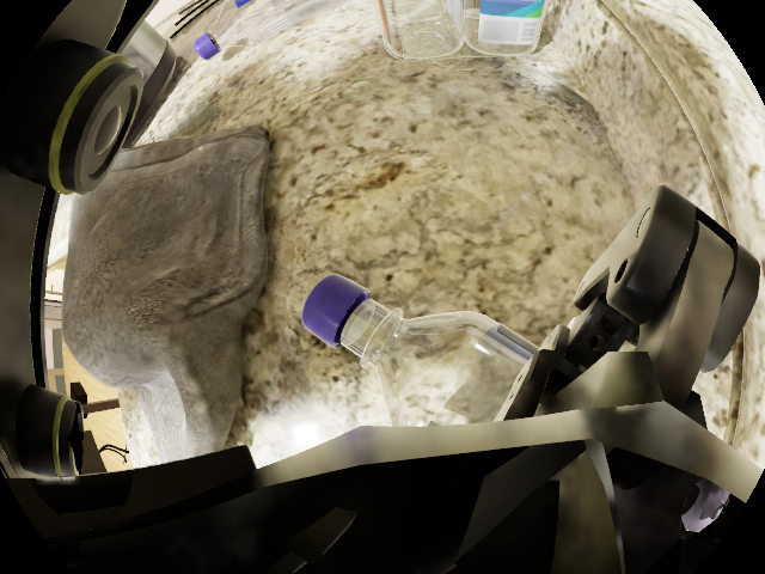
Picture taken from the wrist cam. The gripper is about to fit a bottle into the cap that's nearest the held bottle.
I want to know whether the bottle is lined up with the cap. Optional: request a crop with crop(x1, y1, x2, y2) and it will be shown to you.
crop(290, 220, 560, 490)
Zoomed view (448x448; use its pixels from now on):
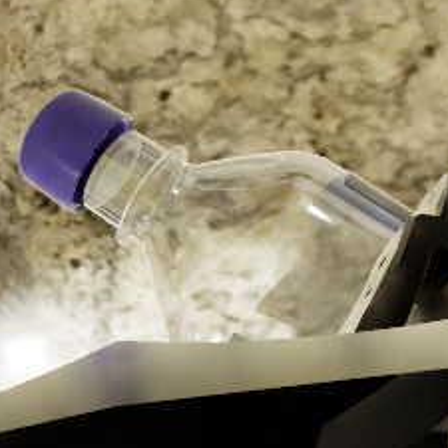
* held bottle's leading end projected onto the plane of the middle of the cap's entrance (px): x=104, y=165
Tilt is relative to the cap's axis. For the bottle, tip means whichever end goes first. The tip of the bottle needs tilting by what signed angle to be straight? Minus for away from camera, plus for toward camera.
+7°
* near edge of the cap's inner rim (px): x=90, y=158
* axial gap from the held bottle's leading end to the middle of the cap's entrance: 2.4 mm
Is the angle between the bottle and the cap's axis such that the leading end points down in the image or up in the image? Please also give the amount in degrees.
up, 2 degrees
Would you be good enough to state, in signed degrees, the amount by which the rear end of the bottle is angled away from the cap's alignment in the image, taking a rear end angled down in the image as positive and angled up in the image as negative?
+2°
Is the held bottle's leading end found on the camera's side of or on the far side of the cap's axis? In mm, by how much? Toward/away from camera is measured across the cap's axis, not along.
Hard to tell from this view: probably between 4.0 mm to the camera's side and 7.0 mm to the far side. I'd look again from closer, or from another side.
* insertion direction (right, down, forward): [-0.85, -0.48, 0.20]
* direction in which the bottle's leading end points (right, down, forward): [-0.82, -0.48, 0.32]
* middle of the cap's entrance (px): x=102, y=165
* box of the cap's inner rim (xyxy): [72, 119, 130, 209]
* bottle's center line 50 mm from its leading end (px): x=266, y=266
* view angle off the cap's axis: 76 degrees
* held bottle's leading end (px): x=111, y=169
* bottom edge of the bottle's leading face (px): x=87, y=207
